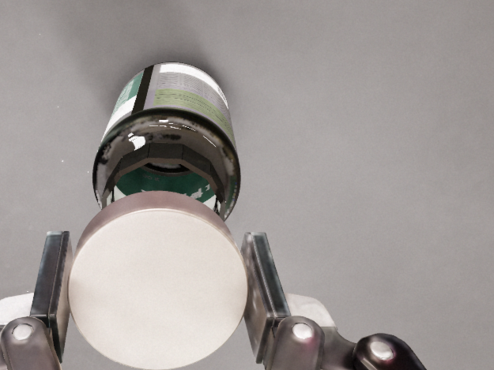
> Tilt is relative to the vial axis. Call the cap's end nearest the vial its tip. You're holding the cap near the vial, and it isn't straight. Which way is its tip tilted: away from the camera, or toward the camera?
away
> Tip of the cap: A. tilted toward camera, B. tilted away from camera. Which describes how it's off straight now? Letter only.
B
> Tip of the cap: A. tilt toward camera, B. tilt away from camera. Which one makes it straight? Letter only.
A
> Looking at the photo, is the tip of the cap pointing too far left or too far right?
It's pointing too far left.
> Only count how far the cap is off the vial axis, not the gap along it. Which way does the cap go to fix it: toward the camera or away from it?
Toward the camera, 2.0 mm.
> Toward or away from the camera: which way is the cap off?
Away from the camera
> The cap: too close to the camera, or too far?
Too far
